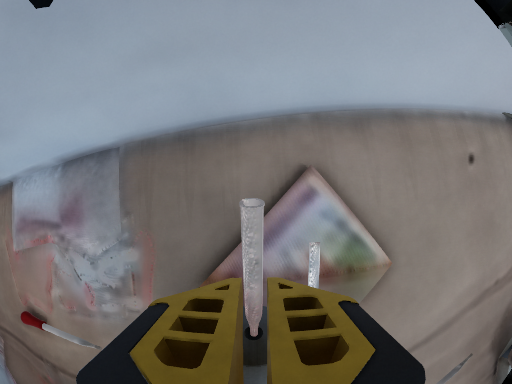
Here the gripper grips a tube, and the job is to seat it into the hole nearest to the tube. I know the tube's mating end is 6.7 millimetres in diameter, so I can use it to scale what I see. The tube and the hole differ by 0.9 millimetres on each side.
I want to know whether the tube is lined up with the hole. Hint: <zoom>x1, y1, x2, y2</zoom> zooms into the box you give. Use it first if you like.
<zoom>190, 280, 290, 380</zoom>
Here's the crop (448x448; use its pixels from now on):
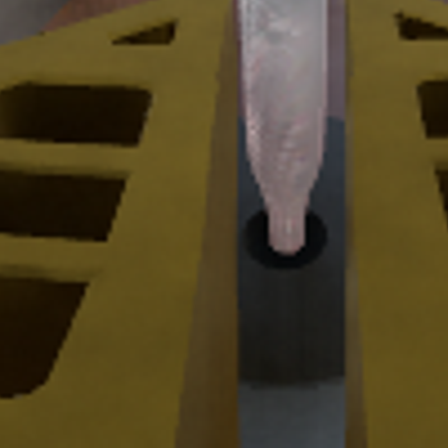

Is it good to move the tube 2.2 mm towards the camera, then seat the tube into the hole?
Not yet. That move goes the wrong way. Shift the tube 2.2 mm away from the camera. Then guide it straight in.
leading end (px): (287, 239)
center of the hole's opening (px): (284, 236)
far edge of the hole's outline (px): (284, 203)
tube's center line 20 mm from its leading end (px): (284, 107)
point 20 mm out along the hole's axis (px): (282, 109)
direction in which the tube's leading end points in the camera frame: [0.00, 0.94, 0.35]
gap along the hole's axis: 2.5 mm
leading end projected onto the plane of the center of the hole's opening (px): (287, 253)
